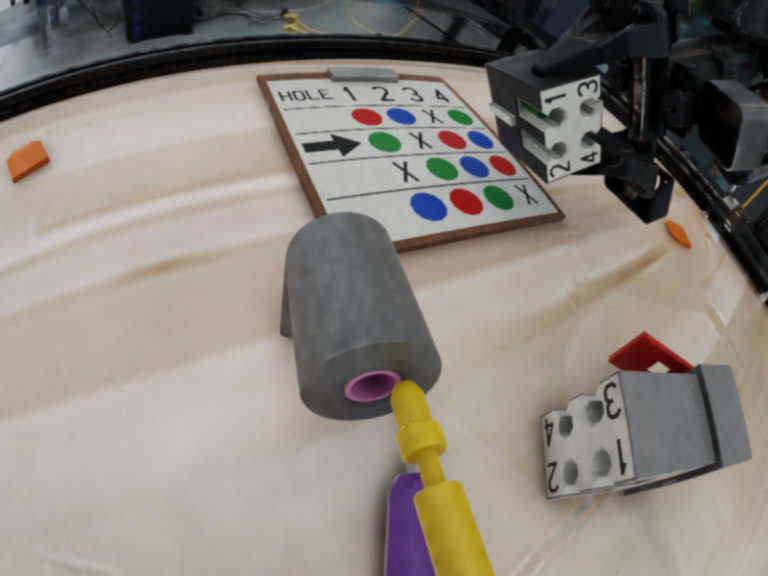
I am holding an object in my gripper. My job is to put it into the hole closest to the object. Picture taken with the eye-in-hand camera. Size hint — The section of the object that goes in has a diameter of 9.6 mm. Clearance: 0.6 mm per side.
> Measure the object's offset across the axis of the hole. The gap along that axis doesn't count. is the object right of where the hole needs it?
yes
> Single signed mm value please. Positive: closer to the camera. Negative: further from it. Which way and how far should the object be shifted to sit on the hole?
-0.9
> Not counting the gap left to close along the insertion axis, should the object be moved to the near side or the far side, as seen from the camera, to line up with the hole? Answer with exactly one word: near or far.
far
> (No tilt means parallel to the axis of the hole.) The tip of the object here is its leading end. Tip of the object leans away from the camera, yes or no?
Yes
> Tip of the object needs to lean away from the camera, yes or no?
No
